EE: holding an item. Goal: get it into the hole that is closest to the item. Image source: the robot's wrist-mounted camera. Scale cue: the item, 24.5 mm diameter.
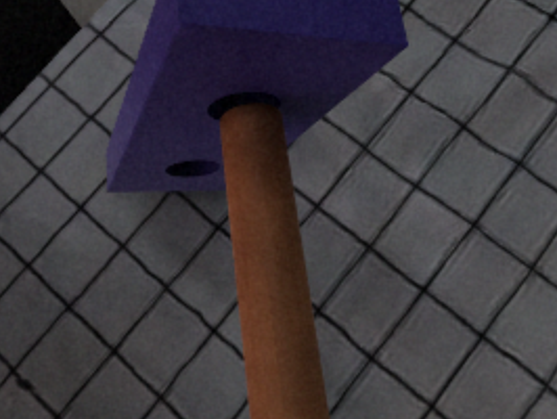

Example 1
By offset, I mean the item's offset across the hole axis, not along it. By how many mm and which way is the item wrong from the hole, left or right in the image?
2 mm right

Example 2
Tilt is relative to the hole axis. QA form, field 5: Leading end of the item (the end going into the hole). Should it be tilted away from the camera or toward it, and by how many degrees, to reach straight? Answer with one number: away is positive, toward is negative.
-6.3°

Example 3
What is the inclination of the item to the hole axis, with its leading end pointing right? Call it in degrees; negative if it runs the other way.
-0.4

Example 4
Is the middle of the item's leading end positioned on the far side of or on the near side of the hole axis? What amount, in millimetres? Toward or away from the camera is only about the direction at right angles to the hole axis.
0 mm
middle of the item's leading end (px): (250, 118)
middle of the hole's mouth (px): (244, 108)
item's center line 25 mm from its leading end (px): (258, 177)
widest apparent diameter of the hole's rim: 74 px
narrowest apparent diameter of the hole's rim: 29 px
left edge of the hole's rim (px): (207, 112)
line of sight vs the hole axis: 66.8°
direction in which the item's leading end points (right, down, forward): [-0.11, -0.91, 0.39]
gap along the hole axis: 4 mm
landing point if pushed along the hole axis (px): (249, 107)
